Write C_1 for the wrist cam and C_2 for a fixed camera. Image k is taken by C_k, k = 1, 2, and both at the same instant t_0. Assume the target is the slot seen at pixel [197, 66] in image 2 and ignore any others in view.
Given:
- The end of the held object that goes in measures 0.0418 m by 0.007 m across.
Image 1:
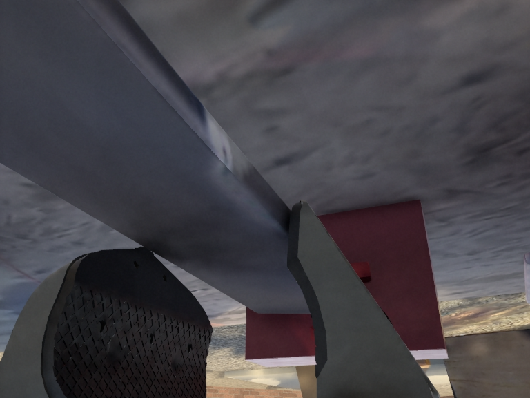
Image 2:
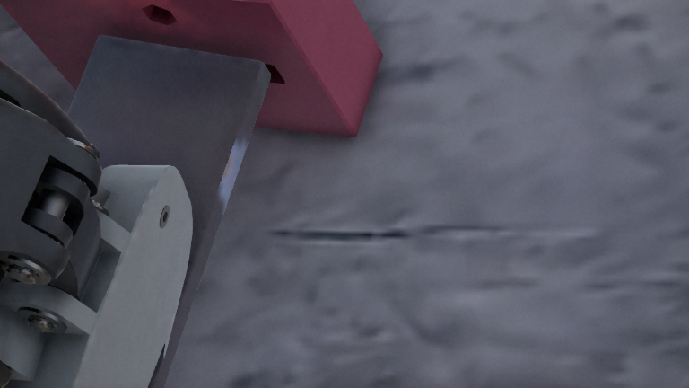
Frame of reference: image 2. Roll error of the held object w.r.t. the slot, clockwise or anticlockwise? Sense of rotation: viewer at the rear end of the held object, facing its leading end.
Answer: Clockwise

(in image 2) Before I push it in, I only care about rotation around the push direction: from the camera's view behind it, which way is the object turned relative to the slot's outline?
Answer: Clockwise

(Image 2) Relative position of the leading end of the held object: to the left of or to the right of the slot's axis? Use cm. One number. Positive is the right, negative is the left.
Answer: -0.38

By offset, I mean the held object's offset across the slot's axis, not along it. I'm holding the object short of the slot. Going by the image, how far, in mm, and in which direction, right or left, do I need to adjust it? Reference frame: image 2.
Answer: 3.8 mm, right

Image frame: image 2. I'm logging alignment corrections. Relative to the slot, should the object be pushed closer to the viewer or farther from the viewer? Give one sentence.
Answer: It should be pushed farther from the viewer.

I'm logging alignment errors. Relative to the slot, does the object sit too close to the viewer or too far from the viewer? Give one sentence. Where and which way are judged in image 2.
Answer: It sits too close to the viewer.

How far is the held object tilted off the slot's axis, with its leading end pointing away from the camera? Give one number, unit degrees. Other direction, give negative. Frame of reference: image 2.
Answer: -1
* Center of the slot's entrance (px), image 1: [316, 277]
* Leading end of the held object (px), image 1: [307, 305]
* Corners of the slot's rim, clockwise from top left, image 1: [266, 273], [369, 261], [371, 281], [266, 292]
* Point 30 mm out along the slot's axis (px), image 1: [292, 253]
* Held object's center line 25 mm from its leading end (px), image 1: [286, 288]
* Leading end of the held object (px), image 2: [185, 51]
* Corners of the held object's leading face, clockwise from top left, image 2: [98, 31], [264, 55], [273, 71], [109, 48]
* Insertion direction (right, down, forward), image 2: [0.28, -0.88, 0.39]
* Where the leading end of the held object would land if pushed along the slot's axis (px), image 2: [189, 40]
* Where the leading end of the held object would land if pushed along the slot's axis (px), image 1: [310, 307]
